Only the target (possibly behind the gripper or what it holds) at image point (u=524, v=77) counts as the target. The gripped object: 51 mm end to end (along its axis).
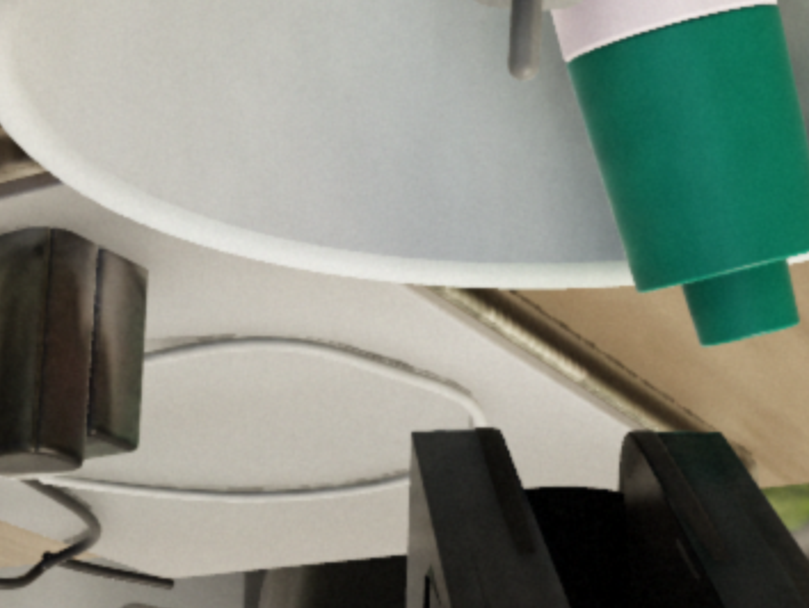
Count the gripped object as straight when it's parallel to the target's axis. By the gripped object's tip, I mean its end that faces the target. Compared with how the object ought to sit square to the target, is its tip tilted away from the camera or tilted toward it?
Toward it

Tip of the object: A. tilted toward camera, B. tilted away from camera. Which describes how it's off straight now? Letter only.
A

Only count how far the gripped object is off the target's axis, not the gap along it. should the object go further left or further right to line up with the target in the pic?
further left

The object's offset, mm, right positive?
2 mm

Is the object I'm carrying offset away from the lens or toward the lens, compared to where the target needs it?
It's offset away from the lens.

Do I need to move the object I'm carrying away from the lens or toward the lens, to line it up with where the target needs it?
I need to move it toward the lens.

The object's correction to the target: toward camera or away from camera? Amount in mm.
Toward camera, 4 mm.

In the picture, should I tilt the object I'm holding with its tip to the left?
No

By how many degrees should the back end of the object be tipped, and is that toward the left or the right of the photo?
2.3°, toward the left.
